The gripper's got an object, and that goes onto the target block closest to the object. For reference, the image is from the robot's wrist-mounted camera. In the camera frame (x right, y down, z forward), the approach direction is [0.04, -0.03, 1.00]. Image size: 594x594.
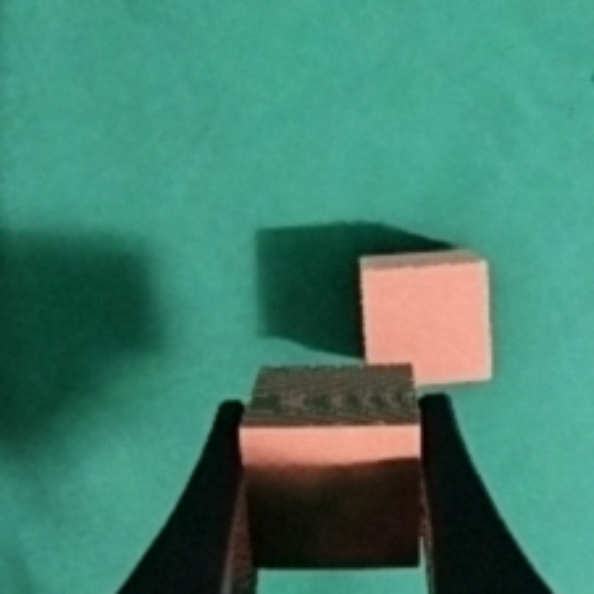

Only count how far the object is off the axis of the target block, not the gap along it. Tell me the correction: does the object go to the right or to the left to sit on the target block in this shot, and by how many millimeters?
To the right, 21 millimeters

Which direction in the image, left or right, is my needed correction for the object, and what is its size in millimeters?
Right, 21 mm

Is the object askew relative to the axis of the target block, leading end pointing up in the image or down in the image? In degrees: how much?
Up, 7 degrees

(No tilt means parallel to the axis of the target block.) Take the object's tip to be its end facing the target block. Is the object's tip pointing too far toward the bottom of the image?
No

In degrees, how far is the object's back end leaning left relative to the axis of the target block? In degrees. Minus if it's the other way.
1

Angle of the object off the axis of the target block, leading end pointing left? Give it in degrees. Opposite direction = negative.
-1

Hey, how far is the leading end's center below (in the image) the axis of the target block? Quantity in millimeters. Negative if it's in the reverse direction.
16

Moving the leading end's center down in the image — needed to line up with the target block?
No
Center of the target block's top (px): (427, 326)
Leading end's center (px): (338, 430)
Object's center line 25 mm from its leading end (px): (333, 489)
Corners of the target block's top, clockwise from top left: (359, 269), (487, 260), (492, 380), (367, 389)
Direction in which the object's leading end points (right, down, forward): [0.06, -0.16, 0.99]
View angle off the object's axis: 26 degrees
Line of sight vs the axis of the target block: 12 degrees
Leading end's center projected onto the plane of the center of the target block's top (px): (341, 388)
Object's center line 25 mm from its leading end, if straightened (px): (336, 474)
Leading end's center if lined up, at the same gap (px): (441, 357)
